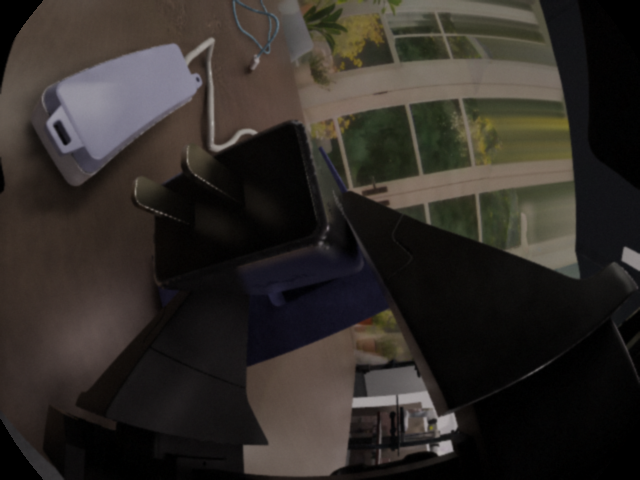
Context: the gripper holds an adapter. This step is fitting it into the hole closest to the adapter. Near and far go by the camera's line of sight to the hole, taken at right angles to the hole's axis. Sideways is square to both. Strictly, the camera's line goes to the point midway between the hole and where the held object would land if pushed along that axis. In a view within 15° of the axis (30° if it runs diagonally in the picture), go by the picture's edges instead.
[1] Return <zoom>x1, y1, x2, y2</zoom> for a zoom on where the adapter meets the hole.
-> <zoom>20, 50, 370, 400</zoom>
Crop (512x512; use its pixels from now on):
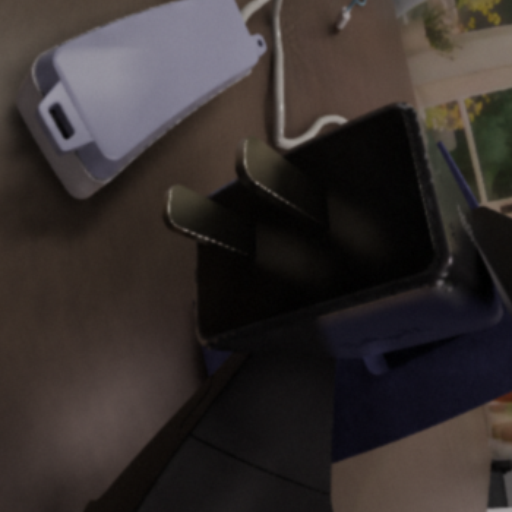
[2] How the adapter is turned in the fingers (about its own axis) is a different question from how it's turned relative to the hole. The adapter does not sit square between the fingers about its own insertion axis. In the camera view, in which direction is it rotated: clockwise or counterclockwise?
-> Clockwise
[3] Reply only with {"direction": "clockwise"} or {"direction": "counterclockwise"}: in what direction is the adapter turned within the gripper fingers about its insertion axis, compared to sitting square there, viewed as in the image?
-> {"direction": "clockwise"}
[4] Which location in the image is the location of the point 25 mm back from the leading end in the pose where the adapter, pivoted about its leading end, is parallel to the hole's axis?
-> [374, 272]
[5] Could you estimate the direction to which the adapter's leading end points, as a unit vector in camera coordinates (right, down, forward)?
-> [0.27, 0.21, 0.94]
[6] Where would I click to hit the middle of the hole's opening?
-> [415, 305]
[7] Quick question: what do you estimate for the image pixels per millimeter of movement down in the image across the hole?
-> 3.4
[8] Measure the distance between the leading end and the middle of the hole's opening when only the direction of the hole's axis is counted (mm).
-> 12.6
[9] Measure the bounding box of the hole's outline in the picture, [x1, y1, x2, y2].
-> [339, 230, 503, 378]
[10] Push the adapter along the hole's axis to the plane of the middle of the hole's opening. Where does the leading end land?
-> [427, 299]
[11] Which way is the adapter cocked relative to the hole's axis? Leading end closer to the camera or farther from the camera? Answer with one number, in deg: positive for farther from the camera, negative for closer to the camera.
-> -1
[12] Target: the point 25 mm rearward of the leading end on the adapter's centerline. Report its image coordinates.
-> [371, 271]
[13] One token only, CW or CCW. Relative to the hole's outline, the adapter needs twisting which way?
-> CCW
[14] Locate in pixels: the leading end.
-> [413, 292]
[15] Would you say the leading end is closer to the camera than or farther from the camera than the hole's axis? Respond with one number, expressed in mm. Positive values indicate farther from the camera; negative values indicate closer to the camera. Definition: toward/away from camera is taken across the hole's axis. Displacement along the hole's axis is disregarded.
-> -2.7
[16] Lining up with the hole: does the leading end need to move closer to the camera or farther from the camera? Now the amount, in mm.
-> 2.7 mm farther
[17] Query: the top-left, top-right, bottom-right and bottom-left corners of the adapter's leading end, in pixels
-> [337, 267], [479, 221], [506, 323], [351, 360]
